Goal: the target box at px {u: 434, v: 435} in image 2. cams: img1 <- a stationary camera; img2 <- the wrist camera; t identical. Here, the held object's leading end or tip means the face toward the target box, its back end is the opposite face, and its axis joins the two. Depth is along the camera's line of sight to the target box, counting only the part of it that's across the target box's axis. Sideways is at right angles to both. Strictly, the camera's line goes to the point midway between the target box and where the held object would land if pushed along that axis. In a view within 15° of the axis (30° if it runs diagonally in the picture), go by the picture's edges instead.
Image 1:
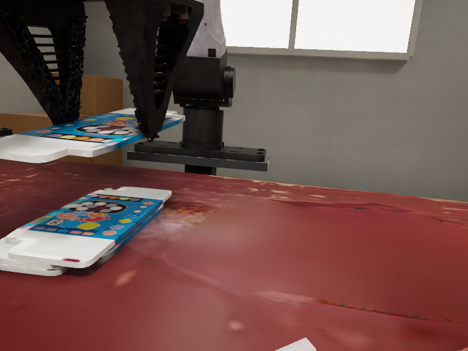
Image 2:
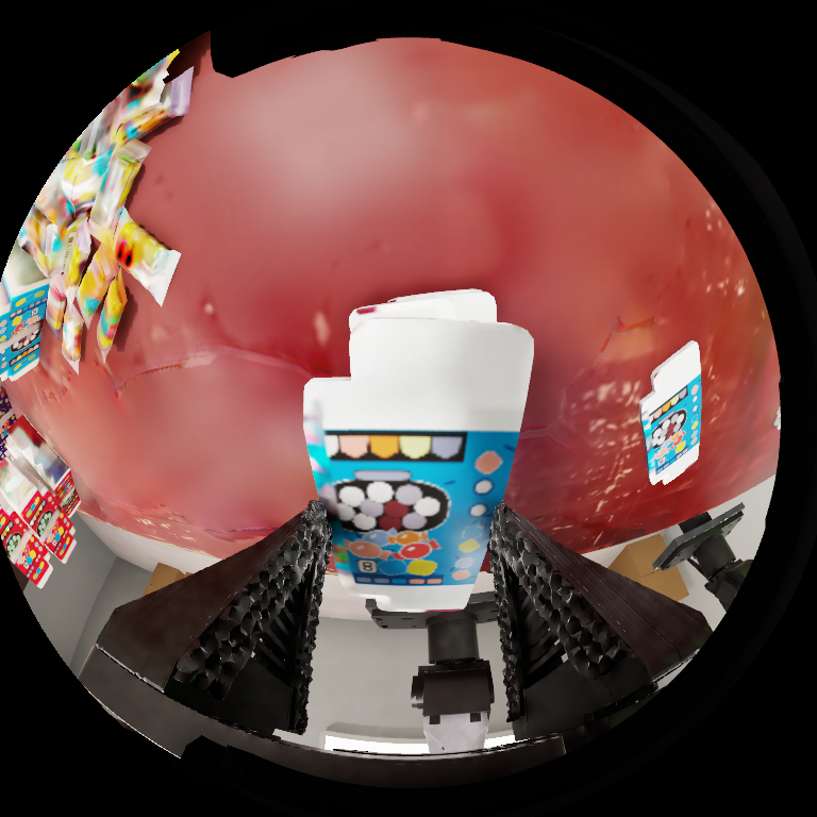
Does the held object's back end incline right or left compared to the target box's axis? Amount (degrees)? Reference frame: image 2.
right, 1°

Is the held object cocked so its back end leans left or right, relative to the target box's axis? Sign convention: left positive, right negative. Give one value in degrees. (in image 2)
-1

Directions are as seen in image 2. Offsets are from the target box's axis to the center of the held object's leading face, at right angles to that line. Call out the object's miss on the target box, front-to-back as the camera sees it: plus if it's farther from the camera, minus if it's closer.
-6.4 mm

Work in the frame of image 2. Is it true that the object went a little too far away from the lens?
No

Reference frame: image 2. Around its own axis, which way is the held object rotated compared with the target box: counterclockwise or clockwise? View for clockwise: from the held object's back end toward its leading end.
clockwise

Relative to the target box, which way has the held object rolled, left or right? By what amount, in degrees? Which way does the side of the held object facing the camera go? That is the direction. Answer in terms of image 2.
right, 9°

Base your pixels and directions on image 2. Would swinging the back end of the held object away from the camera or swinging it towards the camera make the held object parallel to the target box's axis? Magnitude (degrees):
away, 7°

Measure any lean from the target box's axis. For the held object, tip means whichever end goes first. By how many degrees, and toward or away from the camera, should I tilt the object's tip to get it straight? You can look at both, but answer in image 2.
7 degrees, toward the camera.

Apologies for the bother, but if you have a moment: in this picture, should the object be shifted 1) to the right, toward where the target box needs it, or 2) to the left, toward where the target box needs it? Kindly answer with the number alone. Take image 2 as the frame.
1

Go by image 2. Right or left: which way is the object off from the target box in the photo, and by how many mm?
Left, 12.0 mm

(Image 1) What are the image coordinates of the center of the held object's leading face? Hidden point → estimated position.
(110, 130)

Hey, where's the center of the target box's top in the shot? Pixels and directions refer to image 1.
(100, 212)

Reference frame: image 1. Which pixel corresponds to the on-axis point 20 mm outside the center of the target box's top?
(100, 183)

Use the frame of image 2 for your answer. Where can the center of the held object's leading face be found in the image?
(409, 522)

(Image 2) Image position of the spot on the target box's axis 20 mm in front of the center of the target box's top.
(437, 462)

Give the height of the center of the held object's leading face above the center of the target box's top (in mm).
57.0 mm

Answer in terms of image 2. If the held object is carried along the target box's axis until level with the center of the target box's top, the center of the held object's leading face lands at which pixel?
(410, 426)

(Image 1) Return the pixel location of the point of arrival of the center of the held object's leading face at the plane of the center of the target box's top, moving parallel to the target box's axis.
(111, 217)
